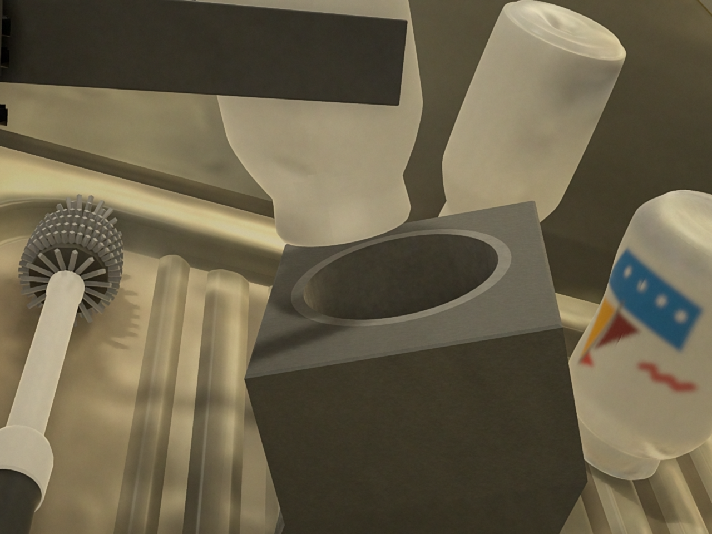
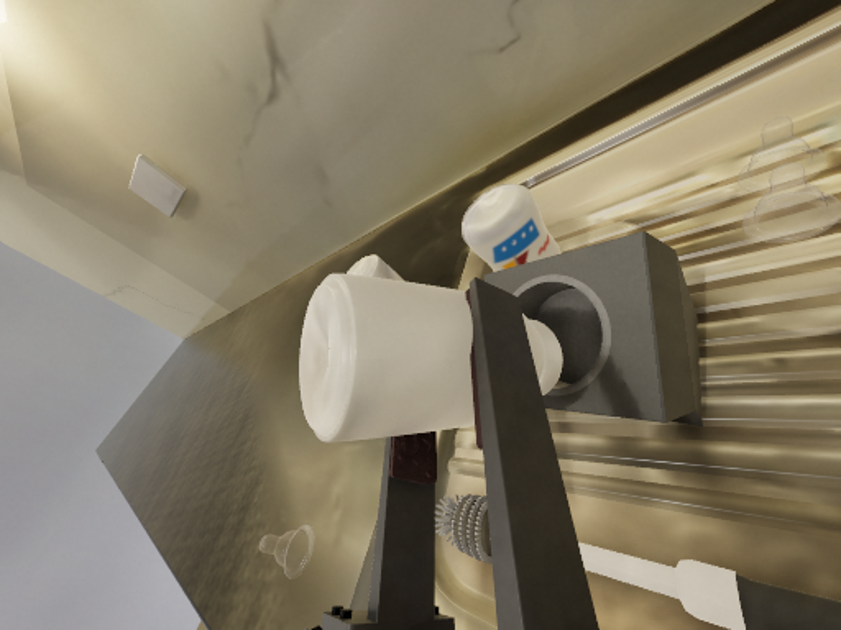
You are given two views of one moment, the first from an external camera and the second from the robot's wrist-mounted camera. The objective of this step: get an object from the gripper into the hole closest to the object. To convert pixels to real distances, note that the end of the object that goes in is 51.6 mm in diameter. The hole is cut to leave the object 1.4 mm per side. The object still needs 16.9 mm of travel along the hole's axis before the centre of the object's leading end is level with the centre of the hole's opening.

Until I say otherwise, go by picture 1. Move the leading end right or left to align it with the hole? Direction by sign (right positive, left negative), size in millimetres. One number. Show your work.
Leading end at (344, 225), hole at (399, 274)
Gap along the axis ≈ 16.9 mm
Pushed straight in, it lands at (357, 281)
Its miss has a component of 42.9 px left
Scale that way ≈ 3.62 px/mm
Offset = 42.9 / 3.62 = 11.9 mm
=> 11.9

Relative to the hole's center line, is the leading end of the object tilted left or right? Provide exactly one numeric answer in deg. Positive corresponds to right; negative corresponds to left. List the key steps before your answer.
Leading end at (344, 225)
50 mm back along its center line: (310, 42)
If it were straight, that would be at (303, 46)
The difference has a component of 7.0 px right
At about 3.88 px/mm, that's 7.0 / 3.88 = 1.8 mm
Its back end leans asin(1.8 / 50) = 2° that way, so its leading end points left
=> -2

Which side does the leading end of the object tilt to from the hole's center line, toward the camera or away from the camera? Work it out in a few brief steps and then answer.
If it were straight, the object would be seen about 70° from end-on
It's seen about 75° from end-on
Its back end leans 75 - 70 = 5° away from the camera, so its leading end points toward the camera
=> Toward
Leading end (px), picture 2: (529, 358)
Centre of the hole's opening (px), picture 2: (546, 334)
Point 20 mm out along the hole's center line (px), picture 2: (523, 333)
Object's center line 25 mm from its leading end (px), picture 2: (491, 357)
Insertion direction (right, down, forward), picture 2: [0.79, 0.07, 0.61]
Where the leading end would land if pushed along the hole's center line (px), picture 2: (548, 357)
